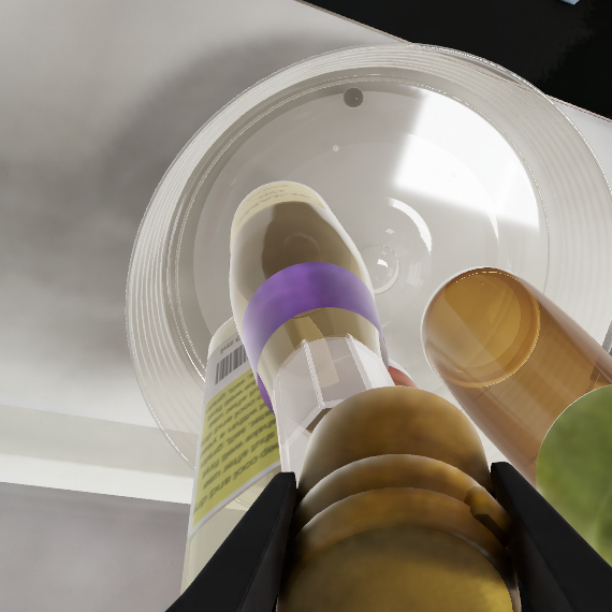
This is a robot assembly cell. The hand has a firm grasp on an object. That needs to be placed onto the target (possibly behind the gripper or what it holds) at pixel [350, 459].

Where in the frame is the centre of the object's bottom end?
(394, 465)
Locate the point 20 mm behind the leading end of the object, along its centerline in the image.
(396, 548)
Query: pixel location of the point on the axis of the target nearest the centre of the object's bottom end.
(357, 483)
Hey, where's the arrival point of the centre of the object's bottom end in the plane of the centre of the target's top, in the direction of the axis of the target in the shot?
(385, 442)
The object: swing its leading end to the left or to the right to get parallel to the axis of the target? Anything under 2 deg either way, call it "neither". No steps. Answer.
Left
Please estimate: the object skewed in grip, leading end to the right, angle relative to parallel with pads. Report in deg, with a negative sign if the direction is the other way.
1
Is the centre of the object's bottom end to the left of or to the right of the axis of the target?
Right
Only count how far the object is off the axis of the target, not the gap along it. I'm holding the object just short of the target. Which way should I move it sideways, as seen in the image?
Left.
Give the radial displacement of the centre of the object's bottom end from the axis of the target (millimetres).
8 mm
